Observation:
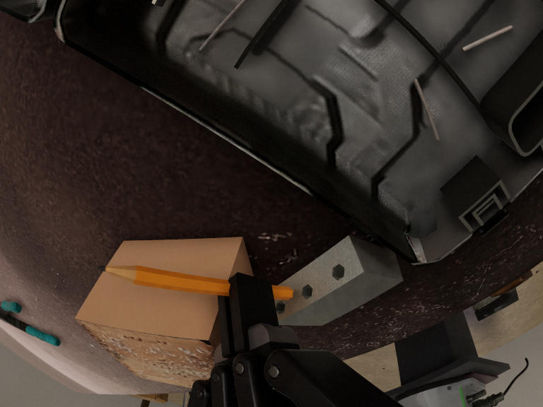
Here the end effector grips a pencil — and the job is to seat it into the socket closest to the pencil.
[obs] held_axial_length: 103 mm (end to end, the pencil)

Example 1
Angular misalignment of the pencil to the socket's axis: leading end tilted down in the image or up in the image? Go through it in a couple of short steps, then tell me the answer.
Leading end at (288, 293)
50 mm back along its center line: (214, 286)
If it were straight, that would be at (211, 280)
The difference has a component of 5.1 px down in the image
At about 2.11 px/mm, that's 5.1 / 2.11 = 2.4 mm
Its back end leans asin(2.4 / 50) = 3° that way, so its leading end points up in the image
So: Up
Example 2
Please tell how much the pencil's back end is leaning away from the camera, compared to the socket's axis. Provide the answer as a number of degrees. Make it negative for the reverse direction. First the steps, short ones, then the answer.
If it were straight, the pencil would be seen about 47° from end-on
It's seen about 43° from end-on
Its back end leans 47 - 43 = 4° towards the camera, so its leading end points away from the camera
So: -4
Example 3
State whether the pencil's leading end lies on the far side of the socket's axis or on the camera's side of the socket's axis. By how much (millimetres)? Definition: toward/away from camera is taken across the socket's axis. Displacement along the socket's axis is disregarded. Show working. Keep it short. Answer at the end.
Leading end at (288, 293), socket at (307, 291)
Gap along the axis ≈ 7.1 mm
Pushed straight in, it lands at (297, 294)
Its miss has a component of 9.4 px away from the camera
Scale that way ≈ 1.23 px/mm
Offset = 9.4 / 1.23 = 7.6 mm
So: Far side, 7.6 mm
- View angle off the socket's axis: 43 degrees
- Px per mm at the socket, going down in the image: 1.7
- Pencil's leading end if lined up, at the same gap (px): (298, 290)
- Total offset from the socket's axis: 8.0 mm
